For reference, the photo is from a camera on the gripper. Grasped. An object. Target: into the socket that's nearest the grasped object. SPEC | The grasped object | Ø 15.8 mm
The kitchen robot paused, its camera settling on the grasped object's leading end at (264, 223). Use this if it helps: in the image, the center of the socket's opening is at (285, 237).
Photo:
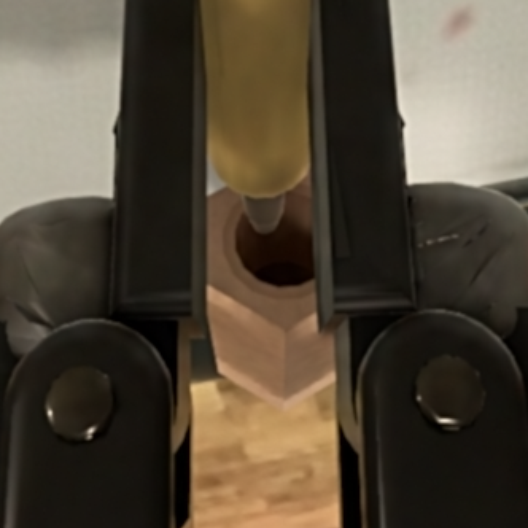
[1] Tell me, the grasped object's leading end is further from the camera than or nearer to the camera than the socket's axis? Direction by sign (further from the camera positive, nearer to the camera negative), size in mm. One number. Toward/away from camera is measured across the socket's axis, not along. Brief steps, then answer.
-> Leading end at (264, 223), socket at (285, 237)
Gap along the axis ≈ 11.4 mm
Pushed straight in, it lands at (265, 252)
Its miss has a component of 14.1 px nearer to the camera
Scale that way ≈ 5.79 px/mm
Offset = 14.1 / 5.79 = 2.4 mm
Answer: -2.4
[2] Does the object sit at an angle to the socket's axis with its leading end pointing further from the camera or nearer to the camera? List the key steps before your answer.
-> Leading end at (264, 223)
30 mm back along its center line: (259, 110)
If it were straight, that would be at (261, 124)
The difference has a component of 14.7 px further from the camera
At about 6.9 px/mm, that's 14.7 / 6.9 = 2.1 mm
Its rear end leans asin(2.1 / 30) = 4° that way, so its leading end points nearer to the camera
Answer: nearer
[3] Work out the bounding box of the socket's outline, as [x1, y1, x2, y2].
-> [234, 191, 336, 287]
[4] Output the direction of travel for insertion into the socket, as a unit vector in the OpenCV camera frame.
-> [0.00, 0.57, 0.82]
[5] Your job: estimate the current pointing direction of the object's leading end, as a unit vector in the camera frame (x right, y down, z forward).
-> [0.01, 0.63, 0.78]
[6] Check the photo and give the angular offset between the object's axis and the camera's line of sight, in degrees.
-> 28 degrees
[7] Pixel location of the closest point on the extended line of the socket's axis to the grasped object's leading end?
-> (285, 208)
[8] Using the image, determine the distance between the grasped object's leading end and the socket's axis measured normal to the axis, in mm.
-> 4.0 mm
